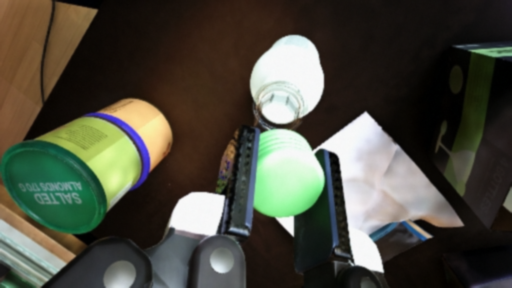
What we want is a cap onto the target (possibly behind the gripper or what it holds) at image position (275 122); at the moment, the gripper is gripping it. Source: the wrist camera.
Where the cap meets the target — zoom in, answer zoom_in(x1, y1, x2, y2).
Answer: zoom_in(210, 80, 340, 210)
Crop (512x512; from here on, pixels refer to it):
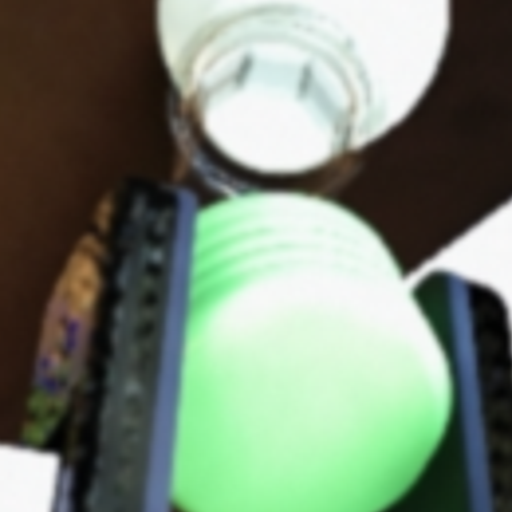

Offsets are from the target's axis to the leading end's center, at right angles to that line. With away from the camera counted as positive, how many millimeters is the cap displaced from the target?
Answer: 3.2 mm

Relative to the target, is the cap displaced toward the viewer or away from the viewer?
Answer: Away from the viewer

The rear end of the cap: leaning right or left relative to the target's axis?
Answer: right

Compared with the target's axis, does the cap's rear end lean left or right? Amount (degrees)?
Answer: right, 15°

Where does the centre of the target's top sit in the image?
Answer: (257, 166)

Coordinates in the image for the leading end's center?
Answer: (262, 313)

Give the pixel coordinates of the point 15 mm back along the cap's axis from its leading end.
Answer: (291, 407)

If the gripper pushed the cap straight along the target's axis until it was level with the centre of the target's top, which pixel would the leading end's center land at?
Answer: (286, 200)
